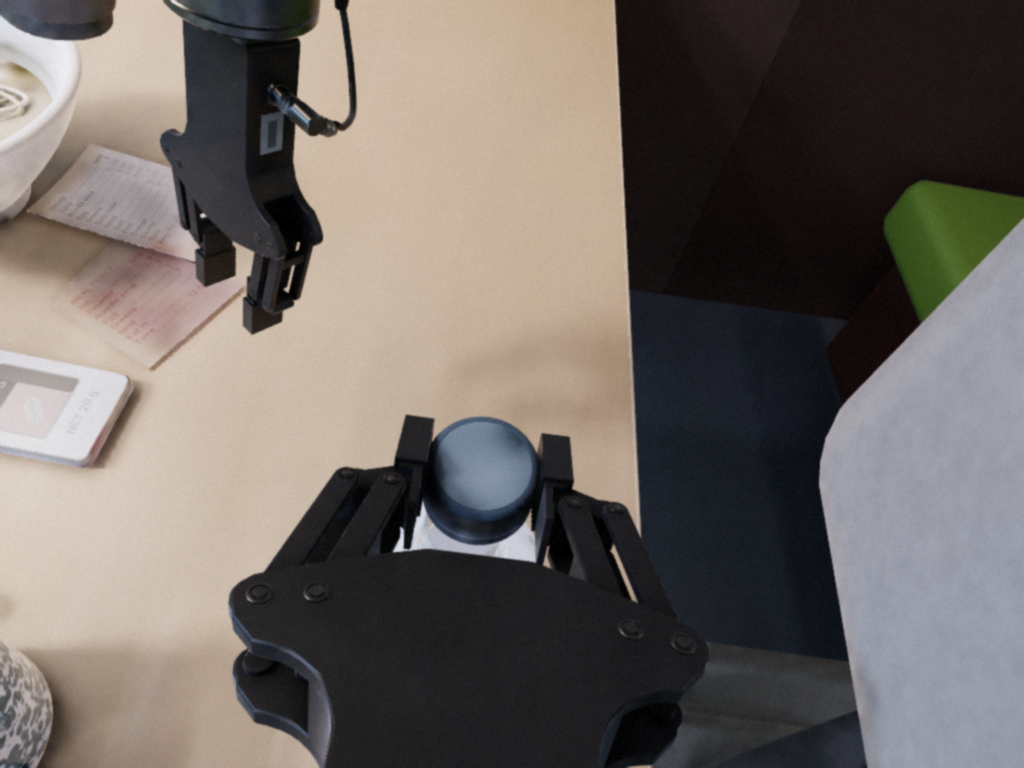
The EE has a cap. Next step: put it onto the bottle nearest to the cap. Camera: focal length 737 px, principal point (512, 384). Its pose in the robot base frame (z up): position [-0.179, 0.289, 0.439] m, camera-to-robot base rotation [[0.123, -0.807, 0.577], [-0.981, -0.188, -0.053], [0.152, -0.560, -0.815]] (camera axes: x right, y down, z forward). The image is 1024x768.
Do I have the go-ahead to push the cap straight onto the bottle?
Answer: No. Shift the cap 2.0 mm to the left and 3.3 mm away from the viewer. Then push it straight on.

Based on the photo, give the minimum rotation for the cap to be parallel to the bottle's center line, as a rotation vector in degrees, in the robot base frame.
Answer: [1, 2, 0]

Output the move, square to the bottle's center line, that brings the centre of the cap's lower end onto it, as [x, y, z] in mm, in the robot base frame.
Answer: [3.4, 1.8, 0.0]

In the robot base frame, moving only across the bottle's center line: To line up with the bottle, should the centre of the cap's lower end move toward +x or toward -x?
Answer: +x

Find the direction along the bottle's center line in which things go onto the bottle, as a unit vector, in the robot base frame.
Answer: [0.00, 0.00, -1.00]
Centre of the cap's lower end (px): (477, 492)
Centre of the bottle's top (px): (462, 525)
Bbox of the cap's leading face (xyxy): [422, 444, 532, 546]
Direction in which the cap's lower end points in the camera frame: [-0.12, 0.54, 0.83]
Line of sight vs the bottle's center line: 24°
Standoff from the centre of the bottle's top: 30.7 mm
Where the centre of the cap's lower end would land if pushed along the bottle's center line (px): (466, 536)
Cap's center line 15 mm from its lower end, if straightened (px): (484, 467)
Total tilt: 2°
